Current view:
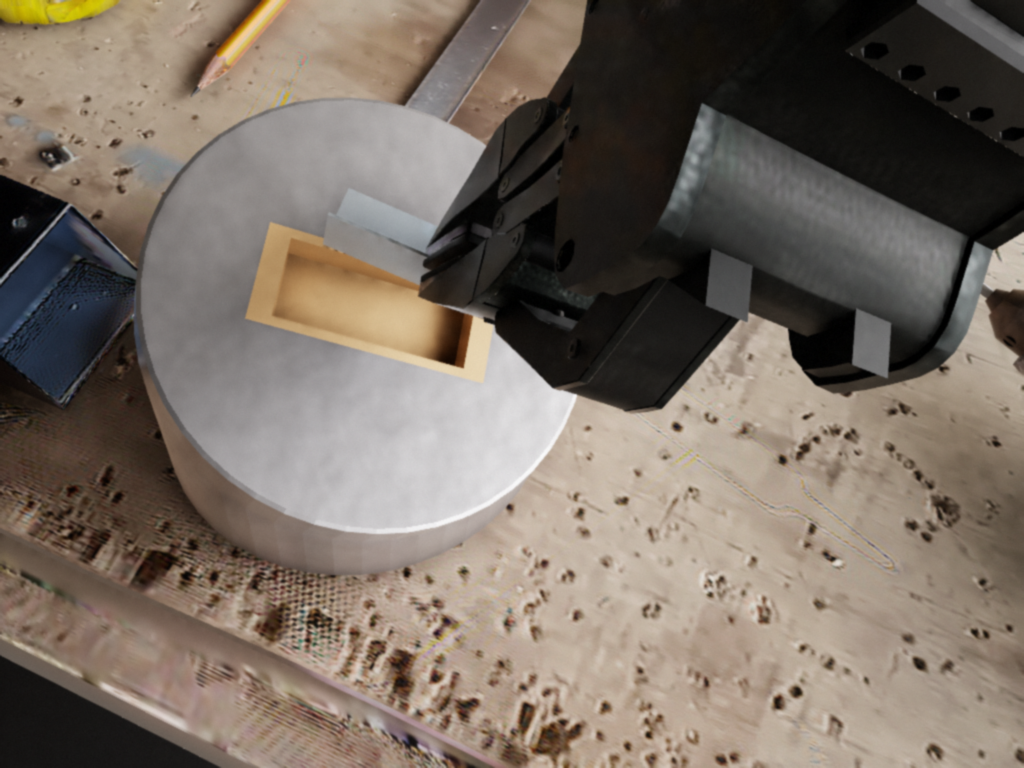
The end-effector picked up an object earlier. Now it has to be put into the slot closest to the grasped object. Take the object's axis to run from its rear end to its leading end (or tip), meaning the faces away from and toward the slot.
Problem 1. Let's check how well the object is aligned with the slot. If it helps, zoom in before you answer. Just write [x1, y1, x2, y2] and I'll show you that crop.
[210, 80, 690, 560]
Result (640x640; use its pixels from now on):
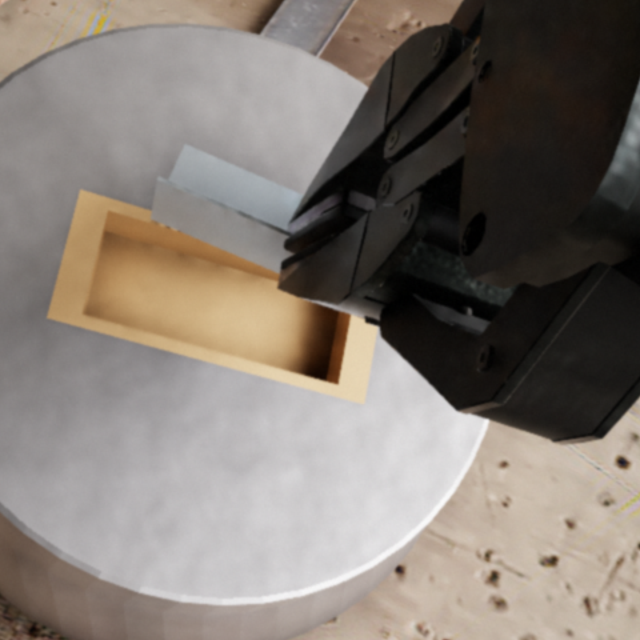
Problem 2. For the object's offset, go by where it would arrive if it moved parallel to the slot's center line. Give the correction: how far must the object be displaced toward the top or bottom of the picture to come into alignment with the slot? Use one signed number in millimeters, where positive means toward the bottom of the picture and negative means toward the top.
+9.6 mm
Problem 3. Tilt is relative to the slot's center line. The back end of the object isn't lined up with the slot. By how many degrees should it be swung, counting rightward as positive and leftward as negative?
+7°
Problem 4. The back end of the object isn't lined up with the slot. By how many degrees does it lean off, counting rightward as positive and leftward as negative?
-7°
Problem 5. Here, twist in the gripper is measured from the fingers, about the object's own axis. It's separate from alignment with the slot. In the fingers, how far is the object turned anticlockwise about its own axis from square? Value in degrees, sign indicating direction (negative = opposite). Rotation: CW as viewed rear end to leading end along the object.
-10
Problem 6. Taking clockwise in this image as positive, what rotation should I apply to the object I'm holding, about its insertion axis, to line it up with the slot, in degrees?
-10°
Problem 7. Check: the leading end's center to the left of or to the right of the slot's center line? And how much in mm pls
right, 7.2 mm
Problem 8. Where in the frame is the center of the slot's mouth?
(224, 298)
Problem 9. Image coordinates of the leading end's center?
(281, 230)
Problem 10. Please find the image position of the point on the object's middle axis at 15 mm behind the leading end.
(294, 197)
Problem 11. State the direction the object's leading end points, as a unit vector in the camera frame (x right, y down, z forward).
[-0.24, 0.29, 0.93]
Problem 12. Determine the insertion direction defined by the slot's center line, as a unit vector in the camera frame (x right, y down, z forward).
[-0.35, 0.25, 0.90]
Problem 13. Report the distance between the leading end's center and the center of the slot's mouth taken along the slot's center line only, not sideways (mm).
15.4 mm
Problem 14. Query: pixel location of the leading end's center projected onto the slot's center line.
(244, 272)
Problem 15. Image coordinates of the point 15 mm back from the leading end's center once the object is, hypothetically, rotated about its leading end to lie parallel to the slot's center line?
(304, 201)
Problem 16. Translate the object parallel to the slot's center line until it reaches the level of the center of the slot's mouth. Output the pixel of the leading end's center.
(260, 258)
